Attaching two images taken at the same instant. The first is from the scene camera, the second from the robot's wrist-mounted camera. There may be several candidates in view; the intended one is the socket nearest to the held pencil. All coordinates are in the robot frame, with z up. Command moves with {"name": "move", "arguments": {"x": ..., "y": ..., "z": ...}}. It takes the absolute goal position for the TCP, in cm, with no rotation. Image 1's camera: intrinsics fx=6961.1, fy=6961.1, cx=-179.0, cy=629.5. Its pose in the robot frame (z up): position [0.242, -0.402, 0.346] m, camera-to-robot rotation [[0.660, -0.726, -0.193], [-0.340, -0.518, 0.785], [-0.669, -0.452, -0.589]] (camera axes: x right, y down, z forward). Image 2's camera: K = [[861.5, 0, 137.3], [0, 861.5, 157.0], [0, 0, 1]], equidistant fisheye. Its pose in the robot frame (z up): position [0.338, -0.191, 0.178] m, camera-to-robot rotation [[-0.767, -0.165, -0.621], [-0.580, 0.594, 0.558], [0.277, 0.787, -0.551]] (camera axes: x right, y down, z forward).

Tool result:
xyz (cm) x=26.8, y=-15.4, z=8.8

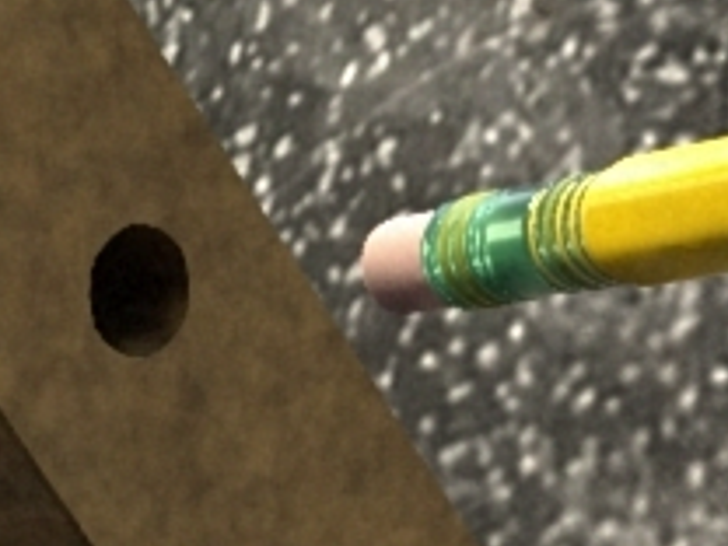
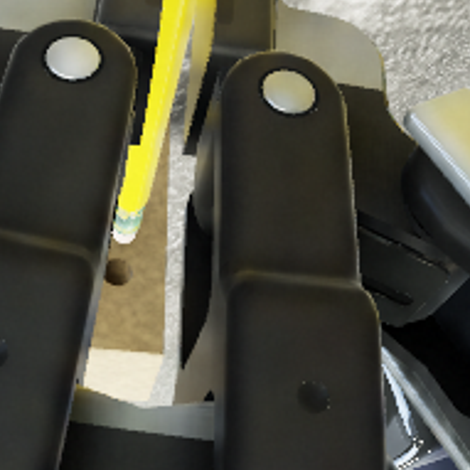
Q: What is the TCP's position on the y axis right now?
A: -15.4
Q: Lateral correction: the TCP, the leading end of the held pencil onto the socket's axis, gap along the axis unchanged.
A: {"name": "move", "arguments": {"x": 26.7, "y": -15.5, "z": 8.5}}
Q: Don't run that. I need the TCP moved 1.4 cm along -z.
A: {"name": "move", "arguments": {"x": 26.8, "y": -15.4, "z": 7.4}}
